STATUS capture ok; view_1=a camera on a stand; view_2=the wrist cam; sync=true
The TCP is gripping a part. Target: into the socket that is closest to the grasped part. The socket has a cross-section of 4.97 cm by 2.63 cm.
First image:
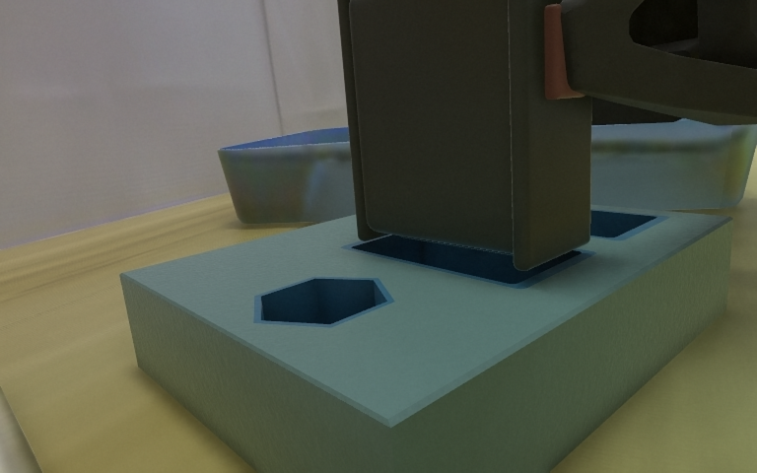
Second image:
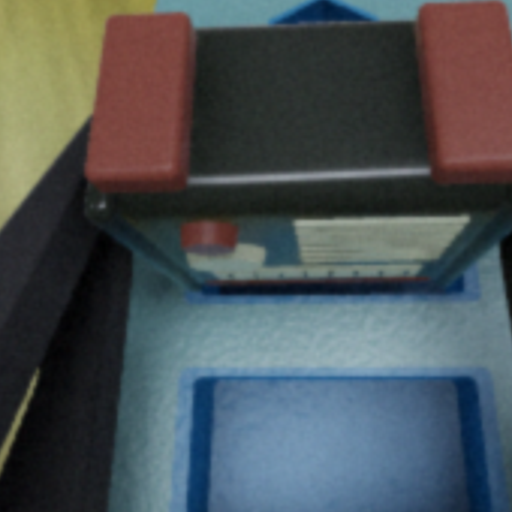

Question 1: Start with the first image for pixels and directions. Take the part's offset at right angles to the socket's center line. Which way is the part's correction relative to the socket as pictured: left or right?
Left
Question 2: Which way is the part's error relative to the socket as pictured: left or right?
Right
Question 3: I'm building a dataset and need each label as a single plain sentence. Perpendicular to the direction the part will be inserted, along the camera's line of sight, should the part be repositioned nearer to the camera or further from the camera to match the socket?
It should be repositioned further from the camera.
